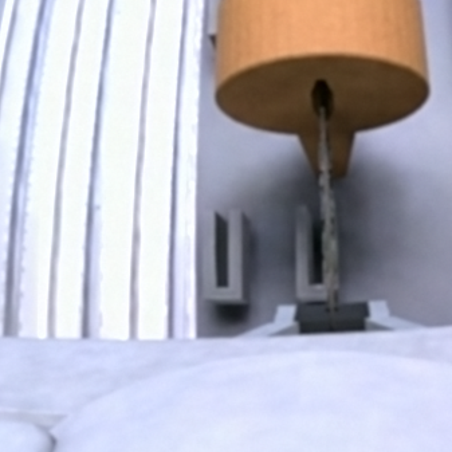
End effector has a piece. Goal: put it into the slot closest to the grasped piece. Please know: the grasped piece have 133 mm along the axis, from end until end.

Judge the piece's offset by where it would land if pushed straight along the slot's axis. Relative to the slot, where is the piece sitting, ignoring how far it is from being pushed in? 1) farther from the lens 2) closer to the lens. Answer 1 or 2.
1
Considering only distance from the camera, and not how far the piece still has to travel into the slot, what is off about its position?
It is too far from the camera
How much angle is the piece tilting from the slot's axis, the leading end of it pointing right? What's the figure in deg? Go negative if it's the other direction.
-1.2
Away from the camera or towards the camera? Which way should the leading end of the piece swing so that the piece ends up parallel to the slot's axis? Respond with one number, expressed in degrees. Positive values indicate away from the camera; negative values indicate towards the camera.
-0.2
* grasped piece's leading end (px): (324, 124)
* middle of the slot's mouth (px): (322, 101)
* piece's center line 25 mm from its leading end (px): (328, 201)
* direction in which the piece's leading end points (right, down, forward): [-0.05, -0.96, 0.29]
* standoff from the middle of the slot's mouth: 2 mm
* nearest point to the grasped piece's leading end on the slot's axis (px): (322, 107)
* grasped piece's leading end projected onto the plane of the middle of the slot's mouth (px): (323, 119)
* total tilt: 1.2 degrees
